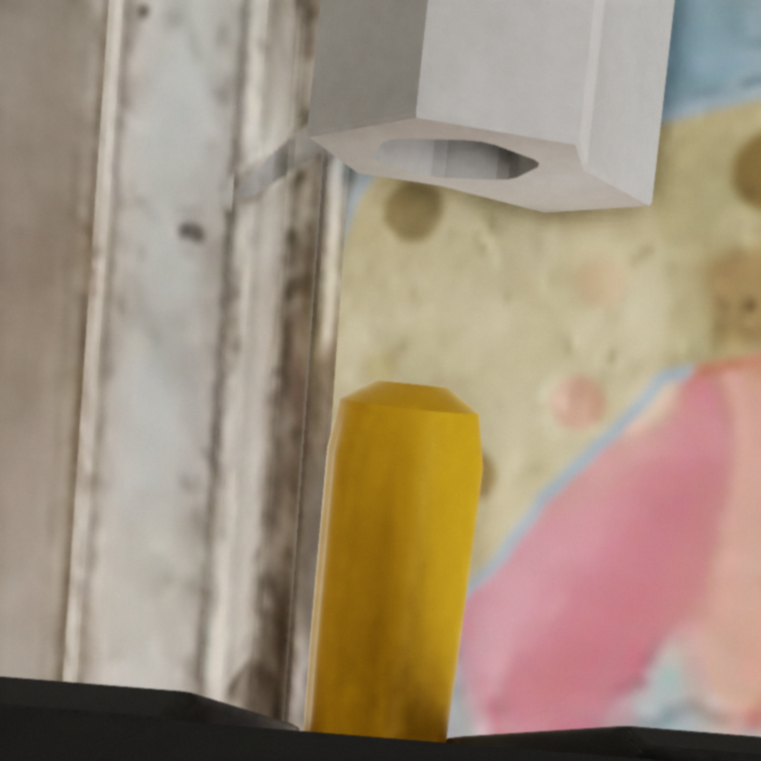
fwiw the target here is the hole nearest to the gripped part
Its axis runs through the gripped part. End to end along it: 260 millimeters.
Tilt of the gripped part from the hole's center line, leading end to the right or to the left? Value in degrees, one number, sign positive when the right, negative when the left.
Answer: 0

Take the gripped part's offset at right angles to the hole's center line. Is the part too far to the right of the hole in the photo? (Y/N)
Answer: N

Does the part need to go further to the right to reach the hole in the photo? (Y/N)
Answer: Y

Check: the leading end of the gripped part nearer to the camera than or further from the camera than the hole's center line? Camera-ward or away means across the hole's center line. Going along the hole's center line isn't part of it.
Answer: nearer

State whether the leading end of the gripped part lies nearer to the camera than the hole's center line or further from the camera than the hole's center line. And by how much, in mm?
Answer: nearer, 4 mm
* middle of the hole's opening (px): (453, 160)
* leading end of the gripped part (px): (412, 383)
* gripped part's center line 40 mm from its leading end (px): (380, 673)
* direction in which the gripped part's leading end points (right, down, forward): [0.11, -0.99, -0.02]
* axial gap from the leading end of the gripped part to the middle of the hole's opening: 32 mm
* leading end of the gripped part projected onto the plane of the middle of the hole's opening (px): (436, 152)
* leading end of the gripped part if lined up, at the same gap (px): (429, 385)
